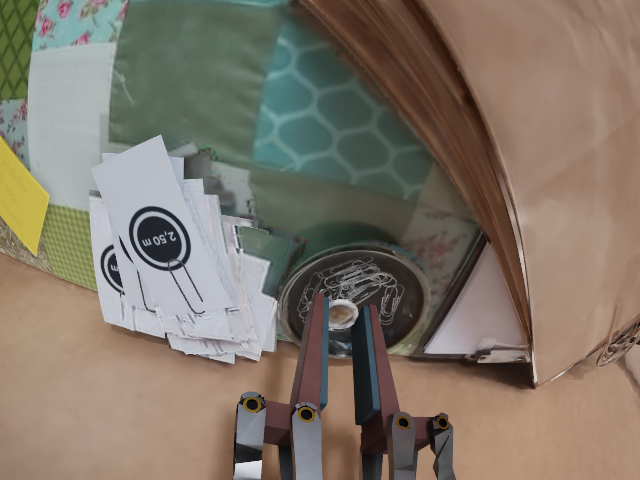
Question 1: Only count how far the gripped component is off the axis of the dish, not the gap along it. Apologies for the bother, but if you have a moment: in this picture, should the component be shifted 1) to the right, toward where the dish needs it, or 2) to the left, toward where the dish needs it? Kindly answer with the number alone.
1
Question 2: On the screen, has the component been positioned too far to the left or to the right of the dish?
It has been positioned too far to the left.
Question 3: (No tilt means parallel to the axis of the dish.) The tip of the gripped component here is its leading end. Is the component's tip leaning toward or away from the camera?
It's leaning away from the camera.
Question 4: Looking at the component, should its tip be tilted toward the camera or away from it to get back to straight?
toward
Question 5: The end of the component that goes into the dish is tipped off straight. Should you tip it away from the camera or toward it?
toward
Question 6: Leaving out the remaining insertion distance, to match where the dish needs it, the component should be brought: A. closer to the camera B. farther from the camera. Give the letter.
B
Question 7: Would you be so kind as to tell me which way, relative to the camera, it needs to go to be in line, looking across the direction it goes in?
Away from the camera
